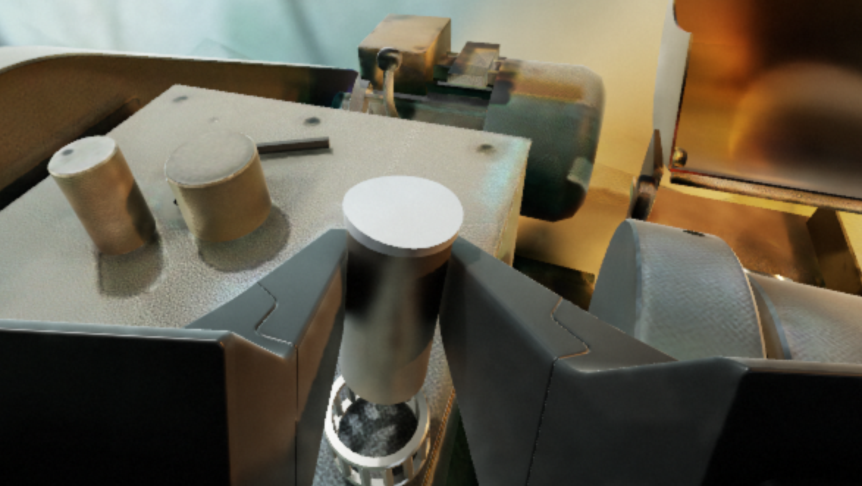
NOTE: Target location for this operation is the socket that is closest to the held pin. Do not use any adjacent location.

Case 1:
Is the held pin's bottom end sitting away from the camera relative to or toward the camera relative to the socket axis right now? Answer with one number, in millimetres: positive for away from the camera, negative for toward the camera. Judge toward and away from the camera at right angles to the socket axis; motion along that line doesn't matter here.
+6.1

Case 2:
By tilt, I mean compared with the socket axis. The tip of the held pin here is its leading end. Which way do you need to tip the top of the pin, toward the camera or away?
toward

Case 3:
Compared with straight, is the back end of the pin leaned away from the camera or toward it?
Away from the camera
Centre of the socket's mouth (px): [374, 410]
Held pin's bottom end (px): [382, 366]
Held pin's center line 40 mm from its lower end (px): [399, 230]
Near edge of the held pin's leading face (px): [389, 406]
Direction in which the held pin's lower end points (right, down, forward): [-0.04, 0.84, 0.54]
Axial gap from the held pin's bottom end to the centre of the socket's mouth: 7.5 mm
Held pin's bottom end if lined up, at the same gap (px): [372, 393]
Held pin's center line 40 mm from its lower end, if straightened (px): [367, 246]
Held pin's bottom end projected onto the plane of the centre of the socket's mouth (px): [384, 383]
